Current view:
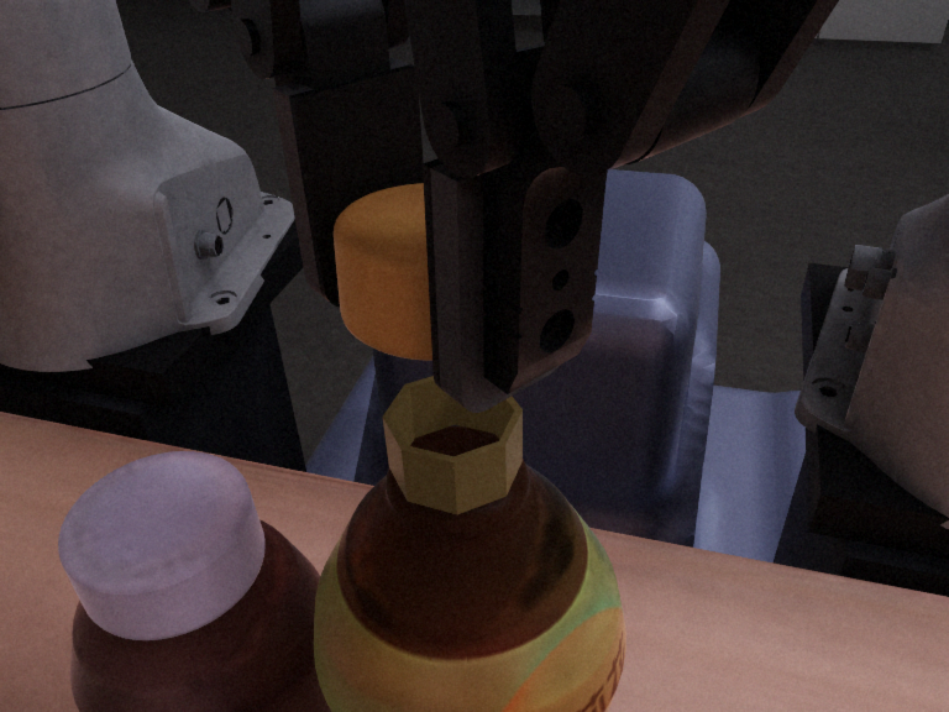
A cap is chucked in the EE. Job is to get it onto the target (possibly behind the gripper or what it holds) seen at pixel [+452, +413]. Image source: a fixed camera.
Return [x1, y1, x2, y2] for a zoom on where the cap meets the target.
[220, 200, 590, 570]
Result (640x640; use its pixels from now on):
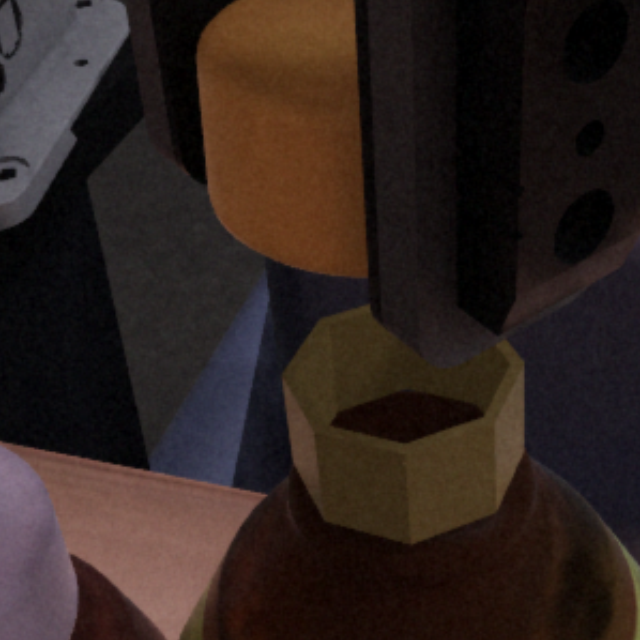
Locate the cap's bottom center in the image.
[373, 189]
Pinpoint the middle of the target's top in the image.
[403, 368]
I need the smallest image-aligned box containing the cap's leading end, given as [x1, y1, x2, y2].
[209, 112, 536, 283]
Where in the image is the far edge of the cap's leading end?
[369, 111]
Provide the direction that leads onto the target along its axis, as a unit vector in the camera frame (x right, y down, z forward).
[0.03, 0.80, 0.60]
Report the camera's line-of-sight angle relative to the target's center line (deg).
49.3 degrees
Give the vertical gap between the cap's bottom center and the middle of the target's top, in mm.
23.5 mm
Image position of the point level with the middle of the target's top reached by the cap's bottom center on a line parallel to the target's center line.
[387, 375]
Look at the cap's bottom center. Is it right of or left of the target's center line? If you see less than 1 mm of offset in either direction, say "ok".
left
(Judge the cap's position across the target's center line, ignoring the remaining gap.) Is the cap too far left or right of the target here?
left
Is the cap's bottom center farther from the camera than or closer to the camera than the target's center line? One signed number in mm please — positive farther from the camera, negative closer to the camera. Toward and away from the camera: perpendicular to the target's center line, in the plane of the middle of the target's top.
-0.9
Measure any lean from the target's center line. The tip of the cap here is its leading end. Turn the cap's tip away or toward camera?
away
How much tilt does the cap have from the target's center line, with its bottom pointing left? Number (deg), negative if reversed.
+2.3
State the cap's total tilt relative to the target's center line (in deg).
2.7 degrees
